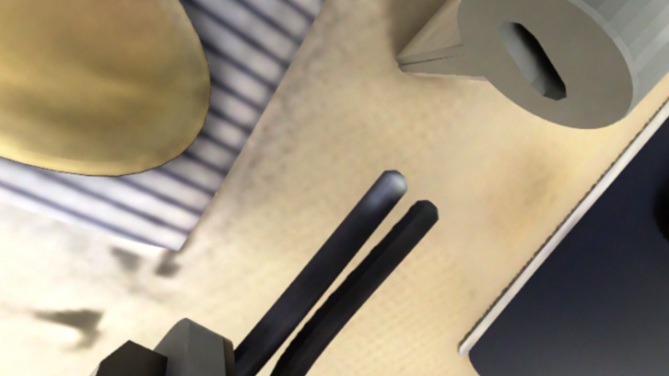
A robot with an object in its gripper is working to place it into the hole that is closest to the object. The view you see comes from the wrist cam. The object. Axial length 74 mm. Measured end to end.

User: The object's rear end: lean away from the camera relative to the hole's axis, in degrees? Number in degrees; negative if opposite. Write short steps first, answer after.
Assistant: If it were straight, the object would be seen about 83° from end-on
It's seen about 80° from end-on
Its rear end leans 83 - 80 = 3° toward the camera, so its leading end points away from the camera
Answer: -3
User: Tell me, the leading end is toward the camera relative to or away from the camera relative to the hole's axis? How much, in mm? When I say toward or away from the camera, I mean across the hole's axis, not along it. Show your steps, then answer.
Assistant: Leading end at (417, 189), hole at (532, 63)
Gap along the axis ≈ 23.1 mm
Pushed straight in, it lands at (527, 70)
Its miss has a component of 8.9 px away from the camera
Scale that way ≈ 3.93 px/mm
Offset = 8.9 / 3.93 = 2.3 mm
Answer: Away, 2.3 mm
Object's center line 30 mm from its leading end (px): (281, 343)
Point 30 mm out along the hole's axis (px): (385, 223)
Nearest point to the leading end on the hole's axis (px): (418, 187)
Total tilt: 4°
